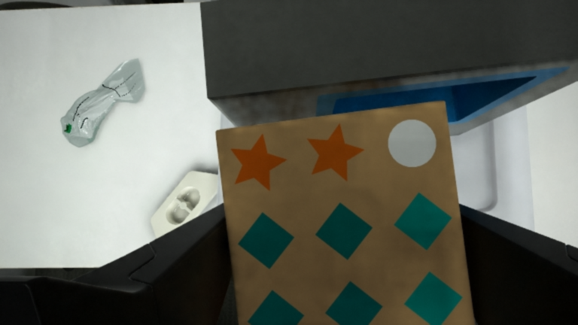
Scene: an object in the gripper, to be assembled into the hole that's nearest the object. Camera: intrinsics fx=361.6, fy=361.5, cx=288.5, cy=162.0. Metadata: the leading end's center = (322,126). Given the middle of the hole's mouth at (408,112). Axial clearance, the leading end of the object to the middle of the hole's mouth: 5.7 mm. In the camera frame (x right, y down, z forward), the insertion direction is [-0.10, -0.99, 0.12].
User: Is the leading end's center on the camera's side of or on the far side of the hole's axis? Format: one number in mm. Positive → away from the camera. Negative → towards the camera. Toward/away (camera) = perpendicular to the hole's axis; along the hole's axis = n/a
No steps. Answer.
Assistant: -26.0

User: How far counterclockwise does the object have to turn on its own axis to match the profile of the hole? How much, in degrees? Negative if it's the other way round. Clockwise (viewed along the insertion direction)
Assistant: +1

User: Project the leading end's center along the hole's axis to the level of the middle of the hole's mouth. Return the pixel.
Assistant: (320,109)

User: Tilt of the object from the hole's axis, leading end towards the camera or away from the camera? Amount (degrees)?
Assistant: 6° towards

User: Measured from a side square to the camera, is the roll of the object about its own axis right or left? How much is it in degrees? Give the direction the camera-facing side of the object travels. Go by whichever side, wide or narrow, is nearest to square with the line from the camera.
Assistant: 4° right

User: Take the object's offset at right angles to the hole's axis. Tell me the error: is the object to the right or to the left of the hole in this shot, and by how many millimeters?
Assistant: To the left, 29.9 millimeters

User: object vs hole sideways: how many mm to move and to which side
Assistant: 29.9 mm, right

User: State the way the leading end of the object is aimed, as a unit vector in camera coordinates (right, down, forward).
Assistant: [-0.12, -0.99, 0.02]
